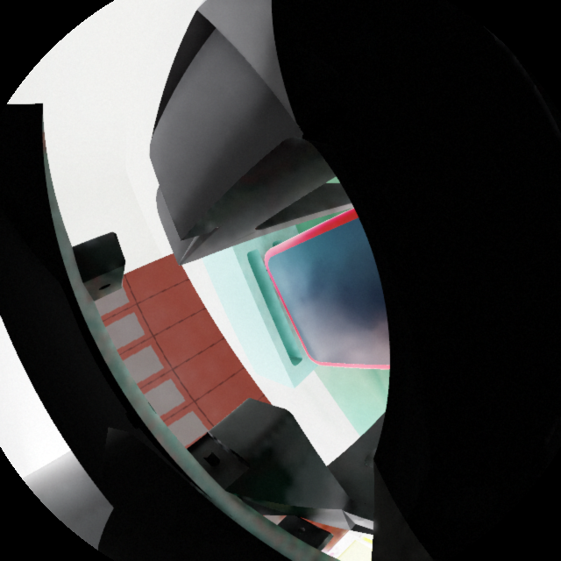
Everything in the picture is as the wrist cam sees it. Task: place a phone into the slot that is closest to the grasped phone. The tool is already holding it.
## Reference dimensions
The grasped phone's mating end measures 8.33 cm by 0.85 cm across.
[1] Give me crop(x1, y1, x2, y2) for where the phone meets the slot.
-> crop(170, 240, 390, 460)
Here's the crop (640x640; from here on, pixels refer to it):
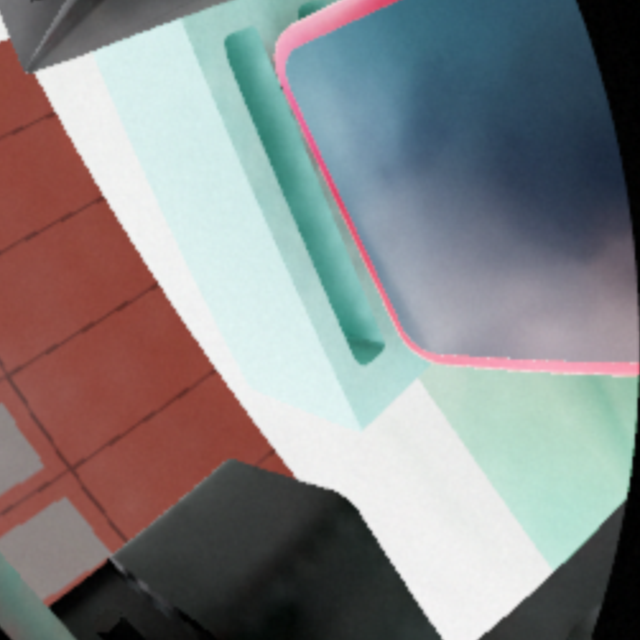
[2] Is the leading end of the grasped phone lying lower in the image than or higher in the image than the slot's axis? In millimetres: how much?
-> higher, 1 mm
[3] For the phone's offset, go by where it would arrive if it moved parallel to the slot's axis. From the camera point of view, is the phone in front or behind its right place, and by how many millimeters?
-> Behind, 7 mm
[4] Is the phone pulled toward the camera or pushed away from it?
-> pushed
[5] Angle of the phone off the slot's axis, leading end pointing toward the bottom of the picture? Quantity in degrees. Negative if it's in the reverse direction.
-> 6
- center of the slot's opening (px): (309, 209)
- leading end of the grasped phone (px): (349, 207)
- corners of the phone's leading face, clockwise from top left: (266, 64), (292, 52), (420, 329), (401, 348)
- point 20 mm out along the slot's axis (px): (371, 210)
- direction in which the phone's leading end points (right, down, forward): [-0.62, 0.19, 0.76]
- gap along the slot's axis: 5 mm
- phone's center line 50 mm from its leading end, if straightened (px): (540, 206)
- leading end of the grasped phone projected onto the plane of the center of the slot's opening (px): (334, 206)
